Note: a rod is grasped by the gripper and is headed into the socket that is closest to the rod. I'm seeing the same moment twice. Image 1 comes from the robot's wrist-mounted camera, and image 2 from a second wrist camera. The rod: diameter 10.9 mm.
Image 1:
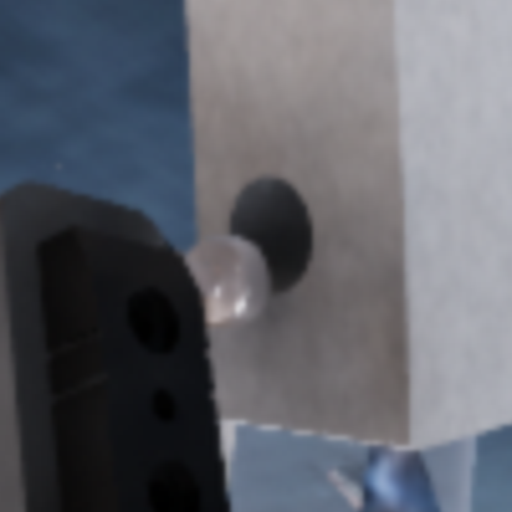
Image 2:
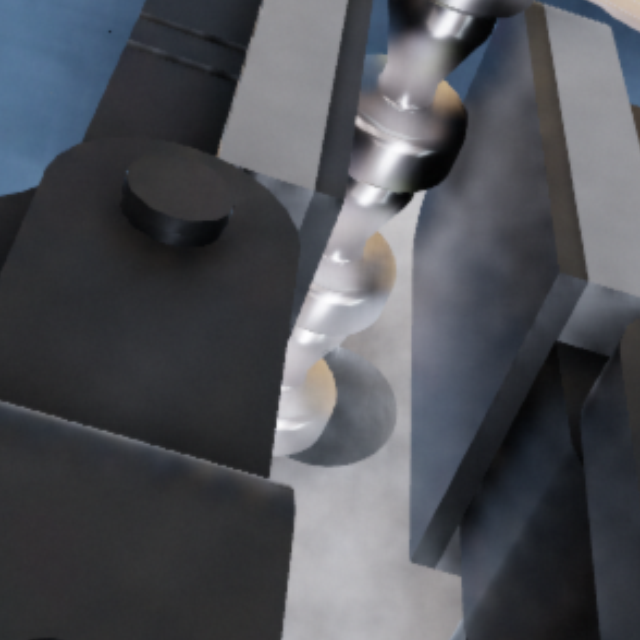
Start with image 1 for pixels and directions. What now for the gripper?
Tilt the rod's back end 6.1° down in the image and 7.2° farther from the camera, pivoting on its leading end. Move the rod 5 mm up in the image and 4 mm closer to the camera. Then push it straight in.
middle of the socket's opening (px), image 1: [269, 235]
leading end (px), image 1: [236, 282]
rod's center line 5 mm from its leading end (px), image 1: [209, 281]
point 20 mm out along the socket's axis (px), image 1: [141, 246]
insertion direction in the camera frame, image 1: [0.79, -0.07, 0.61]
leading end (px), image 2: [264, 409]
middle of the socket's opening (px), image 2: [321, 402]
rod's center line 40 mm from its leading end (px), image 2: [420, 56]
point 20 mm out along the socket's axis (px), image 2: [357, 254]
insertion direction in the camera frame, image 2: [-0.14, 0.68, 0.72]
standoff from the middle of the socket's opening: 3 mm
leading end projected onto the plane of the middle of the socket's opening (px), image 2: [260, 427]
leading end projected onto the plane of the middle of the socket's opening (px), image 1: [252, 280]

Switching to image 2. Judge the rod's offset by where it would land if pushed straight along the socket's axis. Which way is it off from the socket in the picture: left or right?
Left

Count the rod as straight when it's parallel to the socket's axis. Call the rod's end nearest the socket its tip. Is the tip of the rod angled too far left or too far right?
Too far left
